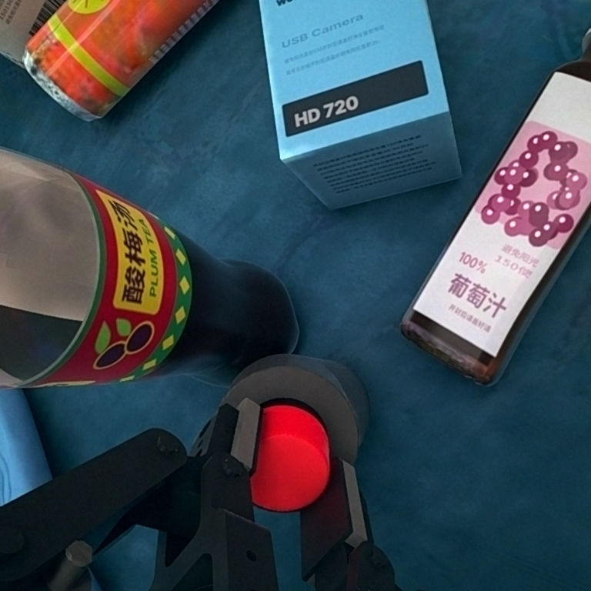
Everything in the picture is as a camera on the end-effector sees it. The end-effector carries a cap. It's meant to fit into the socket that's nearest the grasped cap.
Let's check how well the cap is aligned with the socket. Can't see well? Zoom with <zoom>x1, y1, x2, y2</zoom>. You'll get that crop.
<zoom>180, 330, 360, 510</zoom>
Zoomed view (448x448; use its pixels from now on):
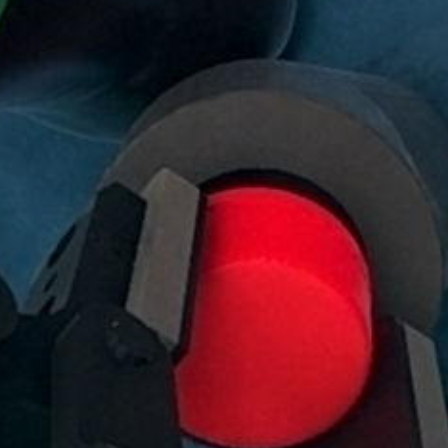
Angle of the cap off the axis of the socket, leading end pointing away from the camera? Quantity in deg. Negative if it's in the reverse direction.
-16
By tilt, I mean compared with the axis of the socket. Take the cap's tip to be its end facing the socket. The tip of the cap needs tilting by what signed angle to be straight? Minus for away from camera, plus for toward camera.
-16°
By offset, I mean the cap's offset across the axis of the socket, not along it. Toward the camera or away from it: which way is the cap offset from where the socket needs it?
Toward
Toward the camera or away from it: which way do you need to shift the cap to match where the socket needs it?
Away
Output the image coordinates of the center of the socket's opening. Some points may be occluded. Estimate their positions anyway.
(260, 274)
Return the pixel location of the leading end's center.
(257, 285)
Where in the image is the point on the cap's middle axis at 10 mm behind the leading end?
(254, 328)
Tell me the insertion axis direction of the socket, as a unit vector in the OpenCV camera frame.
[-0.01, -0.04, 1.00]
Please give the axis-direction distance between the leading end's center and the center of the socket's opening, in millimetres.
11
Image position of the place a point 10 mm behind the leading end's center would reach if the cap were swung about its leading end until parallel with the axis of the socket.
(255, 308)
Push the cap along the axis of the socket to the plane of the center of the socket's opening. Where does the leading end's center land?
(258, 263)
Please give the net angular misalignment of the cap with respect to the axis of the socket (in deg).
16
